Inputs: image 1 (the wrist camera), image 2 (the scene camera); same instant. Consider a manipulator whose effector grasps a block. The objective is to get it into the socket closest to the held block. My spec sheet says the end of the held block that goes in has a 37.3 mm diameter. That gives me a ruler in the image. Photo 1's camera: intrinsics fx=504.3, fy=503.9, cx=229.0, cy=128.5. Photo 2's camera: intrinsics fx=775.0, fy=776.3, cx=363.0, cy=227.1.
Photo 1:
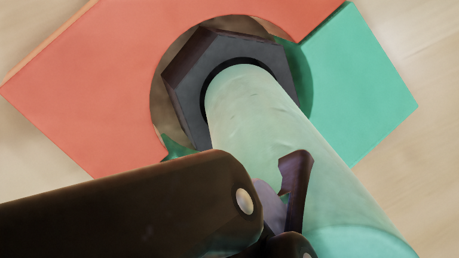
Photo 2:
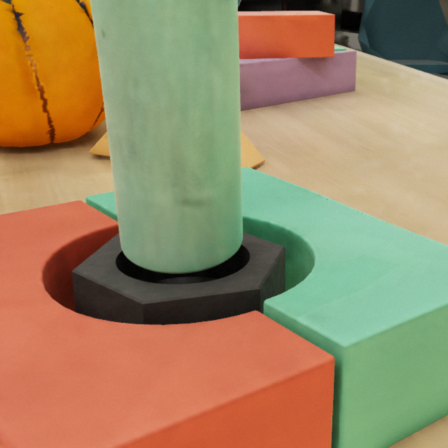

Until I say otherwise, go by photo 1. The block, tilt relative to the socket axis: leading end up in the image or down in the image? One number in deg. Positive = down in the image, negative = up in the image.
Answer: 0

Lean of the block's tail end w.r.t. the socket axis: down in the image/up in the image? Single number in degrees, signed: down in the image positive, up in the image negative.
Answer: 0

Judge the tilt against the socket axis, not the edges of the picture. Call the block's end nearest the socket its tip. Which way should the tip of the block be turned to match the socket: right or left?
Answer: Left

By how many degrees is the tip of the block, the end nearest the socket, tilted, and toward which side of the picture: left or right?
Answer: 12° to the right
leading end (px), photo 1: [242, 101]
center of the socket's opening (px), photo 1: [240, 98]
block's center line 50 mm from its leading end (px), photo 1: [258, 135]
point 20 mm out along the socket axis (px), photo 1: [254, 109]
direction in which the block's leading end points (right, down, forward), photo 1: [-0.10, -0.31, 0.94]
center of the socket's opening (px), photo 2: [184, 257]
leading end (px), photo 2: [182, 241]
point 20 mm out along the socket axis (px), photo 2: [181, 196]
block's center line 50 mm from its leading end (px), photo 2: [171, 91]
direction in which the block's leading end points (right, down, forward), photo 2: [-0.06, 0.85, 0.53]
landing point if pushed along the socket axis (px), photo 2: [183, 257]
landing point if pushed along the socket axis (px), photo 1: [239, 98]
